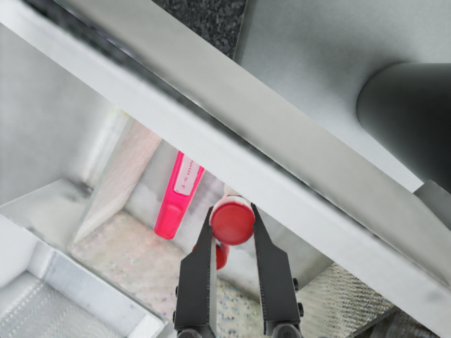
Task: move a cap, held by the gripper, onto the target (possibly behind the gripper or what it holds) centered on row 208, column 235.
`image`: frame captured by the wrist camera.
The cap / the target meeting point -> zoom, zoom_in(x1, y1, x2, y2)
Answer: zoom_in(180, 160, 280, 260)
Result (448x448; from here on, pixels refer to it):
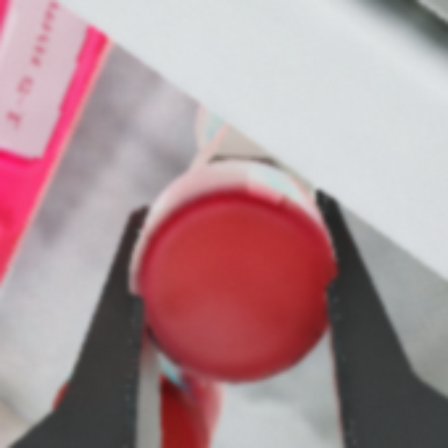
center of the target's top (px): [246, 216]
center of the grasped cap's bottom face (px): [236, 252]
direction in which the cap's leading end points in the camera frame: [0.05, -0.12, 0.99]
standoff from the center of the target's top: 8.1 mm
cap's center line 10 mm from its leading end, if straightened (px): [219, 299]
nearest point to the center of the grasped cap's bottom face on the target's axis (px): [233, 250]
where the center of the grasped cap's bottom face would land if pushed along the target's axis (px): [248, 218]
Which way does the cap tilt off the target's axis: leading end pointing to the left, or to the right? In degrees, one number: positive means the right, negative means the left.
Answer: -4
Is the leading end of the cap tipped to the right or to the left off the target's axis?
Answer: left
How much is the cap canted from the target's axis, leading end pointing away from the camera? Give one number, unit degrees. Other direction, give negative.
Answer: 17
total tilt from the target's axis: 18°
